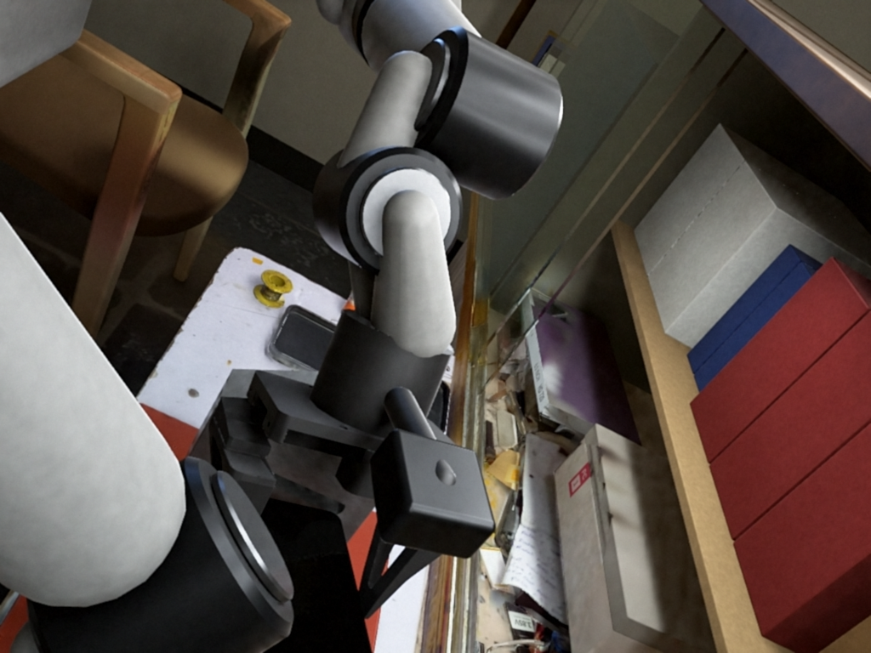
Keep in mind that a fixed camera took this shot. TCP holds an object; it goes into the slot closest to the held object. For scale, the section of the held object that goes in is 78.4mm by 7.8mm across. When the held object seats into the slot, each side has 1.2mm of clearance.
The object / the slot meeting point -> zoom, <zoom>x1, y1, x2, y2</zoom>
<zoom>100, 333, 420, 653</zoom>
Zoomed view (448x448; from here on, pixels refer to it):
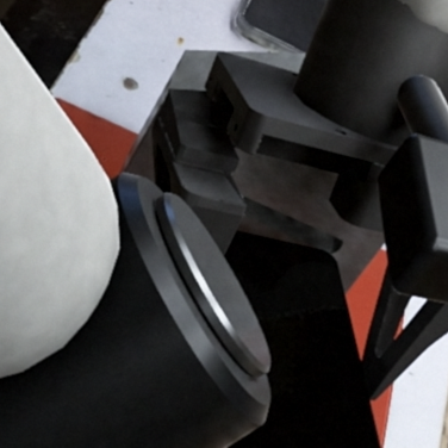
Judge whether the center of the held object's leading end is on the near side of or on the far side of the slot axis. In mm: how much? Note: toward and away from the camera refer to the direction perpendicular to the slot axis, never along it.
2.0 mm to the near side
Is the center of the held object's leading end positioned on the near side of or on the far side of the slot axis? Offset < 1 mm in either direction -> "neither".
near side
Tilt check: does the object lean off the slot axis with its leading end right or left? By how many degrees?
17 degrees left
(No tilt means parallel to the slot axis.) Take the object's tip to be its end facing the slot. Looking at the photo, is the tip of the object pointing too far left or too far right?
It's pointing too far left.
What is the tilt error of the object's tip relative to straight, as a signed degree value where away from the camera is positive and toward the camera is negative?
+6°
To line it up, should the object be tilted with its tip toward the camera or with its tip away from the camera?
Tilt it 6° with its tip toward the camera.
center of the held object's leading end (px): (247, 237)
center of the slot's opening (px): (254, 210)
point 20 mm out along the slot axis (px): (244, 245)
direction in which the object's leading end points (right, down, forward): [-0.26, -0.51, 0.82]
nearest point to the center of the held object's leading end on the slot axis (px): (245, 240)
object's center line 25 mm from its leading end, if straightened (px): (233, 284)
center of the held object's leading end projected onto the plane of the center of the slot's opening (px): (256, 207)
